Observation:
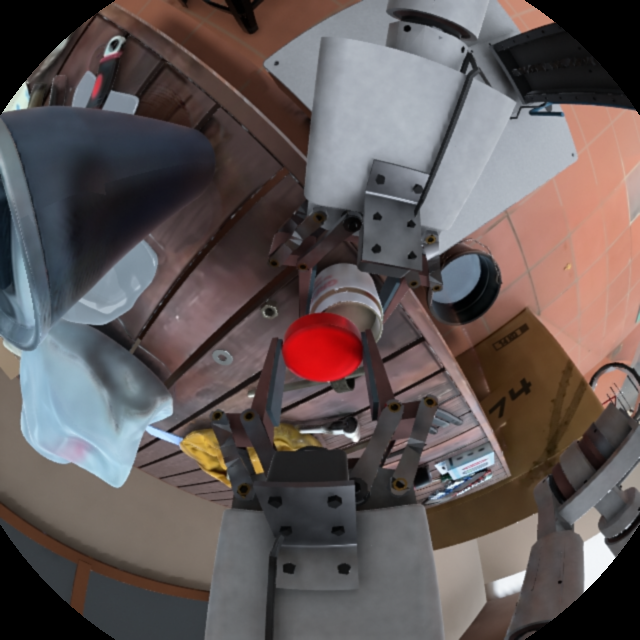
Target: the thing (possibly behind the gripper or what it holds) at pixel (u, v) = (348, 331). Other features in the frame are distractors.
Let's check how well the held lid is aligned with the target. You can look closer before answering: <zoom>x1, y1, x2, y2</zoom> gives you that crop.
<zoom>220, 190, 430, 400</zoom>
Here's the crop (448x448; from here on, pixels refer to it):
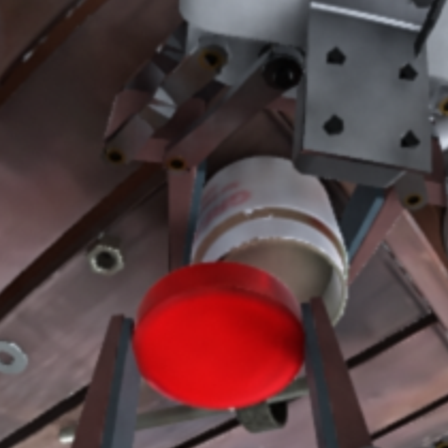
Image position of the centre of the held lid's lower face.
[219, 328]
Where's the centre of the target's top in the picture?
[273, 301]
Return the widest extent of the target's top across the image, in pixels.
150
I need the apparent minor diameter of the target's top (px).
117
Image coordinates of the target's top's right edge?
[347, 296]
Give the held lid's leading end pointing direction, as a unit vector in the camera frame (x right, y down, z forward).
[0.00, -0.61, 0.79]
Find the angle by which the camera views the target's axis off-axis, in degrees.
39
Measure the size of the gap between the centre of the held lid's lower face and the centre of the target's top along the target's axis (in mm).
6.5
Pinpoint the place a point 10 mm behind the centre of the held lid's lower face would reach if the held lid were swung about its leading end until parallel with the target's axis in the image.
[219, 348]
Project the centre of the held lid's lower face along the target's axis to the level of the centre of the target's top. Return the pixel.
[219, 315]
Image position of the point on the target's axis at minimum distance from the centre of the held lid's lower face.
[274, 313]
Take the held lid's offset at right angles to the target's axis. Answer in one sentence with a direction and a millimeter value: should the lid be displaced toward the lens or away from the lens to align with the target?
It should be displaced 5.0 mm toward the lens.
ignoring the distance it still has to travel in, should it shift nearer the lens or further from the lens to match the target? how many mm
nearer the lens, 5.0 mm
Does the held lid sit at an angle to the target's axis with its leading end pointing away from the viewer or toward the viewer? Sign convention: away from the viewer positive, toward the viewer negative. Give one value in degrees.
-1
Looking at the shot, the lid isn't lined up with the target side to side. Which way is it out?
Left
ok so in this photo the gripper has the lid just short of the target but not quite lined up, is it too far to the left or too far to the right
too far to the left
